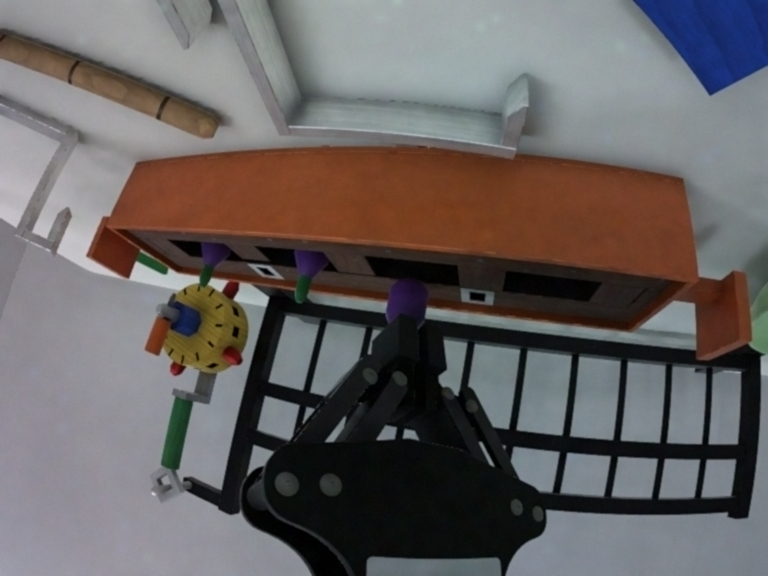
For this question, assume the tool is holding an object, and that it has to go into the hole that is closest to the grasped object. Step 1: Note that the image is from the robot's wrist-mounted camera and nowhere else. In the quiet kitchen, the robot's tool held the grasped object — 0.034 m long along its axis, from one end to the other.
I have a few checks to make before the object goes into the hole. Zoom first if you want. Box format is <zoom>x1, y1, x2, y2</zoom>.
<zoom>310, 190, 490, 370</zoom>
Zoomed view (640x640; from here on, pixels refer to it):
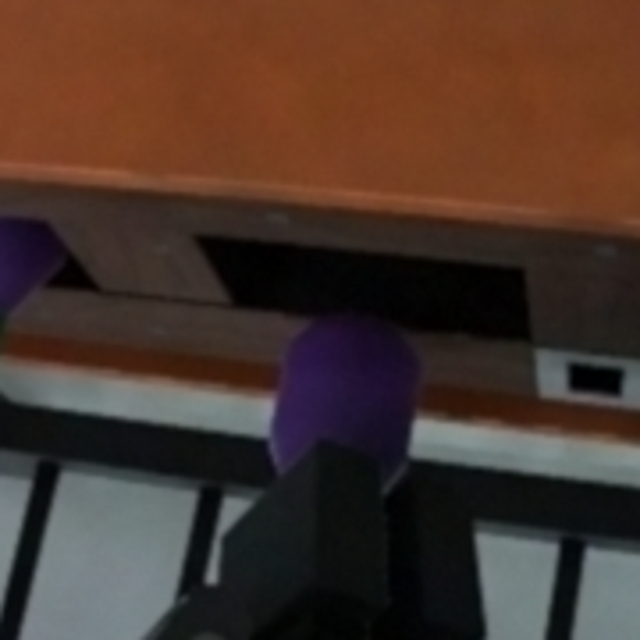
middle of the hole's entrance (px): (364, 291)
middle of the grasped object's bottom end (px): (360, 334)
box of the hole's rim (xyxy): [180, 231, 534, 346]
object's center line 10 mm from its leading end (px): (344, 415)
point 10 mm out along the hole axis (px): (348, 376)
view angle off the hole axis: 68°
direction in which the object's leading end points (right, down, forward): [0.20, -0.88, 0.43]
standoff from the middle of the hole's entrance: 3.9 mm
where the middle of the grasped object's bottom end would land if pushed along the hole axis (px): (366, 301)
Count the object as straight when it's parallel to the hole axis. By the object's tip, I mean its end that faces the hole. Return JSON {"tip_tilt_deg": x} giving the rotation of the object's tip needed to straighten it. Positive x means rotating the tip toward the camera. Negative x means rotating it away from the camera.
{"tip_tilt_deg": 7}
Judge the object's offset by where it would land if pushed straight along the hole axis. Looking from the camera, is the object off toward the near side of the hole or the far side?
Far side
